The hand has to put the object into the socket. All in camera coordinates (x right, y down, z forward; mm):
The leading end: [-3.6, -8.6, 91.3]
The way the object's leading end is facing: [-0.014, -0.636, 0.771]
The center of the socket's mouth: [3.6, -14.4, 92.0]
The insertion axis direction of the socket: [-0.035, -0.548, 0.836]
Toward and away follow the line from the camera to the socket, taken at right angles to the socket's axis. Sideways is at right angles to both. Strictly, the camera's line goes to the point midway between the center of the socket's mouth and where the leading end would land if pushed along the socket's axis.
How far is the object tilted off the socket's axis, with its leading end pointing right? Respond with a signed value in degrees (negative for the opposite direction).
2
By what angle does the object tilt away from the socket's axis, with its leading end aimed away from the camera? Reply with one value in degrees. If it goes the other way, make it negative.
-6
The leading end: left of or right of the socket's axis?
left
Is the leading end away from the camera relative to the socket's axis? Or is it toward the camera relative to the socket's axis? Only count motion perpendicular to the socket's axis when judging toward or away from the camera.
away
